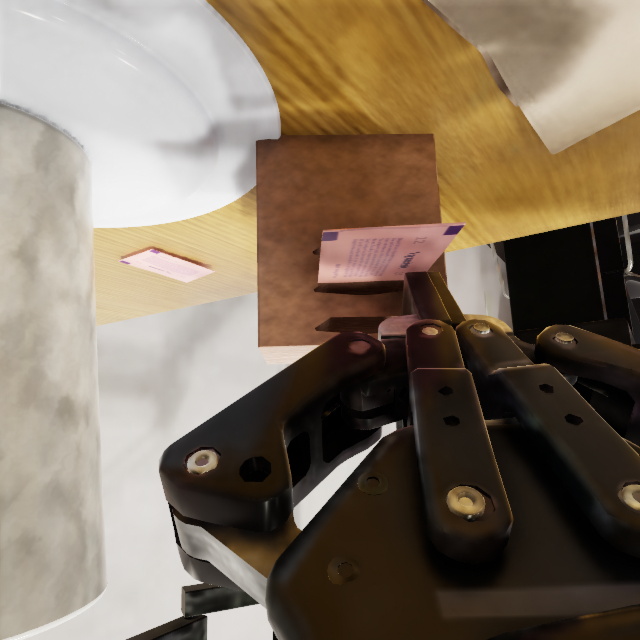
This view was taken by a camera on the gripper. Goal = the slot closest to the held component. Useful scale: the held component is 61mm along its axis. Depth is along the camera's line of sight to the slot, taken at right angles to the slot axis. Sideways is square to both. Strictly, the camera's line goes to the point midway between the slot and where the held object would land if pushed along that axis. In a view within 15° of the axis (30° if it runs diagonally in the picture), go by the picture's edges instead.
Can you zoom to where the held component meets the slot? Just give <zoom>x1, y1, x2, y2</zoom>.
<zoom>280, 140, 500, 360</zoom>
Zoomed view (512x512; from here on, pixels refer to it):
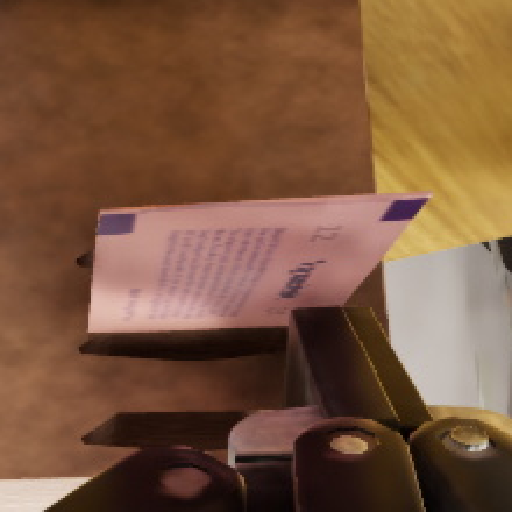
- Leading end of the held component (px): (207, 328)
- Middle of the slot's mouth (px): (204, 341)
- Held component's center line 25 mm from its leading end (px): (227, 288)
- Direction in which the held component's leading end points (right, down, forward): [0.00, 0.13, 0.99]
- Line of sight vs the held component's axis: 13 degrees
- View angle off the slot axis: 17 degrees
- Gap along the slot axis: 7.1 mm
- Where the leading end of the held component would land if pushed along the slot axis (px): (201, 341)

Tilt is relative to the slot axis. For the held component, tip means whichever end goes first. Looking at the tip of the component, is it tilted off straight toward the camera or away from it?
Away

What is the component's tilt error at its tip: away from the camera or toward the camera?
The tip is off by 5° away from the camera.
